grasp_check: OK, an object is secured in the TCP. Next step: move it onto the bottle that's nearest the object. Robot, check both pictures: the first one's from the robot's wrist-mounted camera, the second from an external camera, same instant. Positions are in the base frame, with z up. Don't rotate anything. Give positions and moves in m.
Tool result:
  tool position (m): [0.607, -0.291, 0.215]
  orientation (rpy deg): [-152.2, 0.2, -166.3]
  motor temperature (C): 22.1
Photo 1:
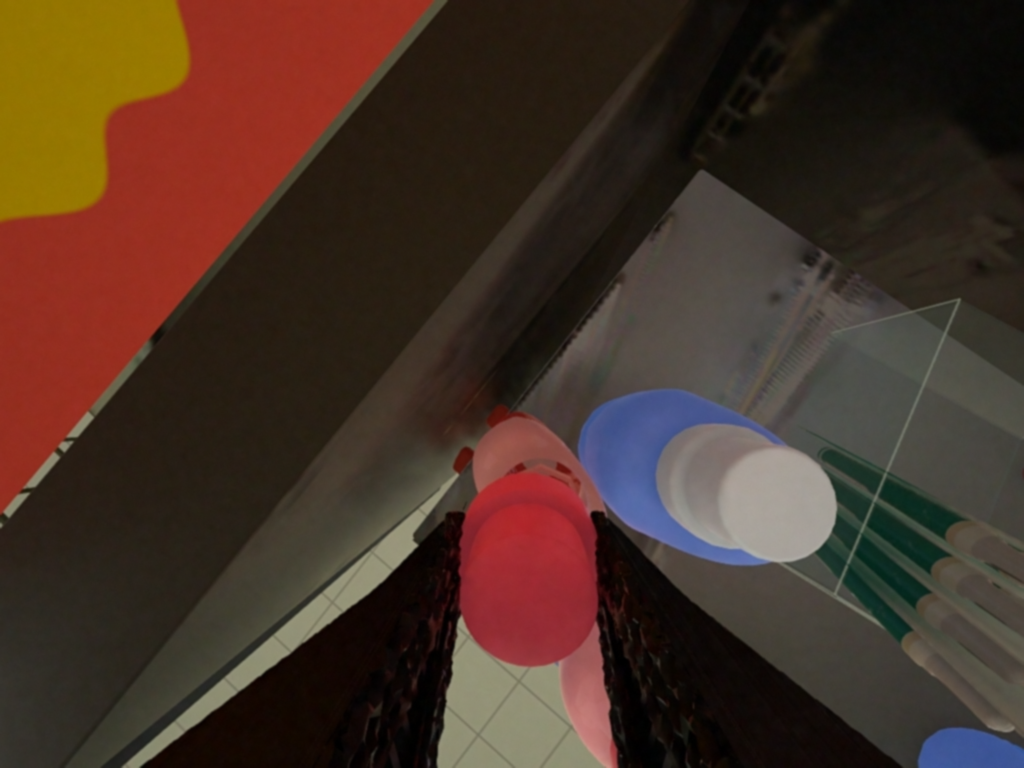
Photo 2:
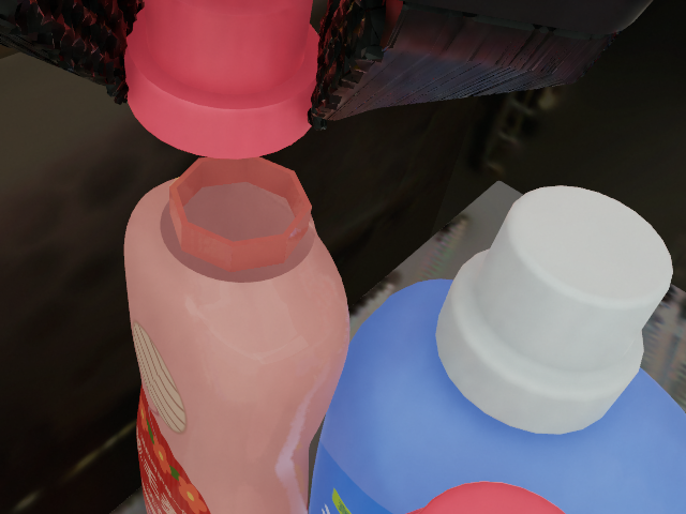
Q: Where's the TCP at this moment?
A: [0.607, -0.291, 0.215]
